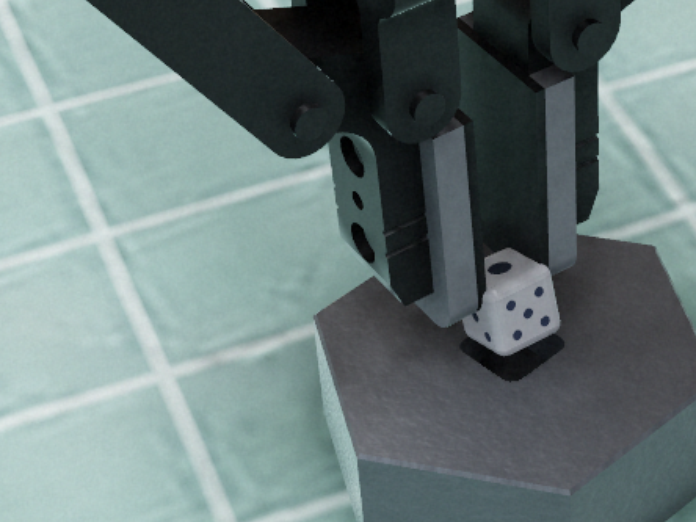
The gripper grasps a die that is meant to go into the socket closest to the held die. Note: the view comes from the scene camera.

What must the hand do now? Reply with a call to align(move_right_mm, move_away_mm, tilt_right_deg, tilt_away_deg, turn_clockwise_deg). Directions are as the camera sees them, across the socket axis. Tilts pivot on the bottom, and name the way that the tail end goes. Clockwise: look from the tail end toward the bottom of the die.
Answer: align(-0.4, 0.0, 8, -14, -10)
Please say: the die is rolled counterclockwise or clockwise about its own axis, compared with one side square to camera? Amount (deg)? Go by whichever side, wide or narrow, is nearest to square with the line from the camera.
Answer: 27.9 degrees counterclockwise
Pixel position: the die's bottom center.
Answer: [514, 334]
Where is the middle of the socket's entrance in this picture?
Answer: [512, 345]
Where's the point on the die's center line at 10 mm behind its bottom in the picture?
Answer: [501, 276]
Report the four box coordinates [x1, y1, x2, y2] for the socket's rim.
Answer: [454, 305, 570, 385]
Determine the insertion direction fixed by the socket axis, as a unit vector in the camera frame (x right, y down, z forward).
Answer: [0.05, 0.74, 0.67]
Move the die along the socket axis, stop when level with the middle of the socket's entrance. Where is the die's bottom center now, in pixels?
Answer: [514, 344]
